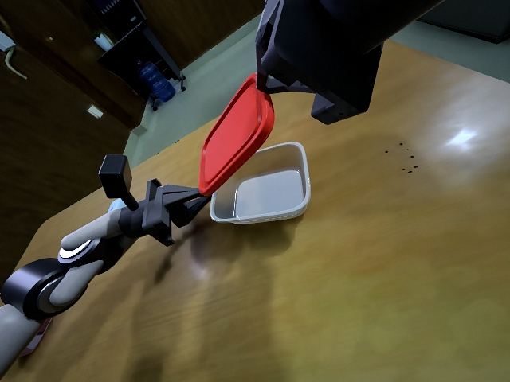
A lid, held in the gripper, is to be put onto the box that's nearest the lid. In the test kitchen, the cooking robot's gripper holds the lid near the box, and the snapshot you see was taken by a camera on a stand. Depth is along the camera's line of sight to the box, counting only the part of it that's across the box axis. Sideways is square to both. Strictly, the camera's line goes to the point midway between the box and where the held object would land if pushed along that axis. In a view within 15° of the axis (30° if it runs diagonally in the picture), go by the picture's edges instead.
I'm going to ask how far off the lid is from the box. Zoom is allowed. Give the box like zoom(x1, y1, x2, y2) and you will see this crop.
zoom(120, 40, 350, 270)
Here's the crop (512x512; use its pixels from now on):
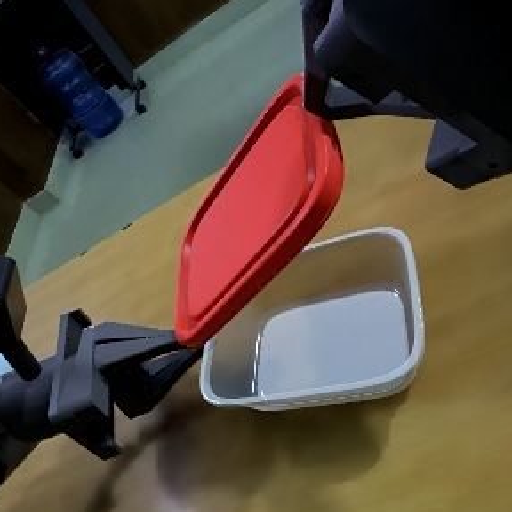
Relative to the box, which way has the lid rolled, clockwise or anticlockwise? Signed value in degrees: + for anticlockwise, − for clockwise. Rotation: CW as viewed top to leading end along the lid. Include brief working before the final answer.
Across its leading end, its midline runs from [186, 295] to [332, 118]
Matched to the box, that would run from [187, 281] to [335, 133]
So it's rolled about 9° anticlockwise
Answer: +9
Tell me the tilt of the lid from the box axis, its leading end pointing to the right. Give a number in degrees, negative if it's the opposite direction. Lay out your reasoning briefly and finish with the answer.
Leading end at [244, 224]
10 mm back along its center line: [230, 216]
If it were straight, that would be at [235, 212]
The difference has a component of 7.0 px to the left
At about 1.71 px/mm, that's 7.0 / 1.71 = 4.1 mm
Its top leans asin(4.1 / 10) = 24° that way, so its leading end points to the right
Answer: +24
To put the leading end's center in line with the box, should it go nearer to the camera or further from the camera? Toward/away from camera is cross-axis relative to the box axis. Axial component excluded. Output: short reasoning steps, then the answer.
Leading end at [244, 224], box at [300, 312]
Gap along the axis ≈ 53.4 mm
Pushed straight on, it lands at [284, 277]
Its miss has a component of 37.7 px further from the camera
Scale that way ≈ 1.04 px/mm
Offset = 37.7 / 1.04 = 36.2 mm
Answer: Nearer
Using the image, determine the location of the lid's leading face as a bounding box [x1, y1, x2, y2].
[182, 62, 357, 367]
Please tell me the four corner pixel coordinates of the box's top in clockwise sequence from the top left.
[218, 270], [408, 215], [431, 380], [190, 411]
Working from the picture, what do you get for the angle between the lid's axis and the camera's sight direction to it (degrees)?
68 deg
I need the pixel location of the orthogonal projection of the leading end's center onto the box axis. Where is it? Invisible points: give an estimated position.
[259, 261]
